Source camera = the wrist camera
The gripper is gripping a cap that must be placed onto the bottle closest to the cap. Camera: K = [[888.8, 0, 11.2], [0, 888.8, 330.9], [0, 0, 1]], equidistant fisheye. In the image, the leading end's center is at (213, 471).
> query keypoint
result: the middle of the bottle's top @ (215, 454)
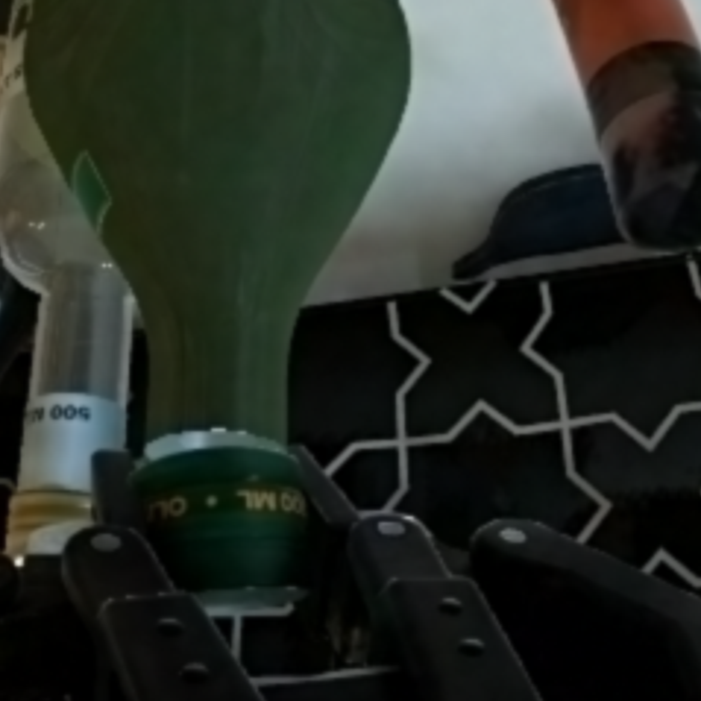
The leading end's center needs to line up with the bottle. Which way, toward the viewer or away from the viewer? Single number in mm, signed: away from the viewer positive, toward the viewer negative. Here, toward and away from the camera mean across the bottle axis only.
0
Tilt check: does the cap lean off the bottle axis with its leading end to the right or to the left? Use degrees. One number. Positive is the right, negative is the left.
-7
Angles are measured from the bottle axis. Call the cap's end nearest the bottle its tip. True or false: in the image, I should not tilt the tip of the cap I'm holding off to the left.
True
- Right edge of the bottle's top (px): (287, 456)
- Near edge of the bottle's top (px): (216, 430)
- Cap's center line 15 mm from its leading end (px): (219, 555)
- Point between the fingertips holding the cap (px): (195, 493)
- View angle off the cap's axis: 74 deg
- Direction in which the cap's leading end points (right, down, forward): [0.00, -0.90, 0.44]
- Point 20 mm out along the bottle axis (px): (210, 566)
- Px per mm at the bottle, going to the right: 5.6
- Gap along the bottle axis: 3 mm
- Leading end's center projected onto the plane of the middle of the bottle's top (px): (214, 453)
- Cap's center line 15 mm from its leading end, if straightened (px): (209, 555)
